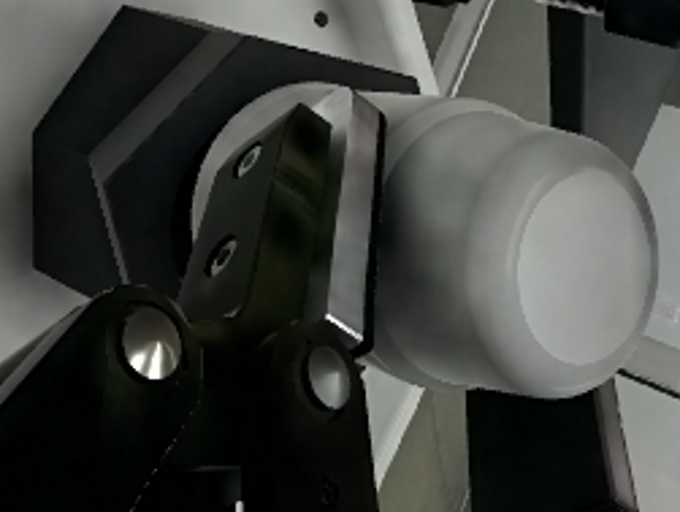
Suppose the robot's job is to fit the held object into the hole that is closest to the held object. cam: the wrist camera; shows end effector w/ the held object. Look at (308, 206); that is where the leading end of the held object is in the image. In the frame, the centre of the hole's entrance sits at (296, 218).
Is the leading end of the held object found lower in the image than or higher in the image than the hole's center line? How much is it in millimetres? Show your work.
Leading end at (308, 206), hole at (296, 218)
Gap along the axis ≈ 3.9 mm
Pushed straight in, it lands at (301, 202)
Its miss has a component of 16.1 px up in the image
Scale that way ≈ 5.47 px/mm
Offset = 16.1 / 5.47 = 2.9 mm
Answer: higher, 2.9 mm

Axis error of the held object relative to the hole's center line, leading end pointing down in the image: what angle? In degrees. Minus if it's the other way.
+5

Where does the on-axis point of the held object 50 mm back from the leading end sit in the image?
(478, 243)

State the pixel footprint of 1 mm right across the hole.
5.2
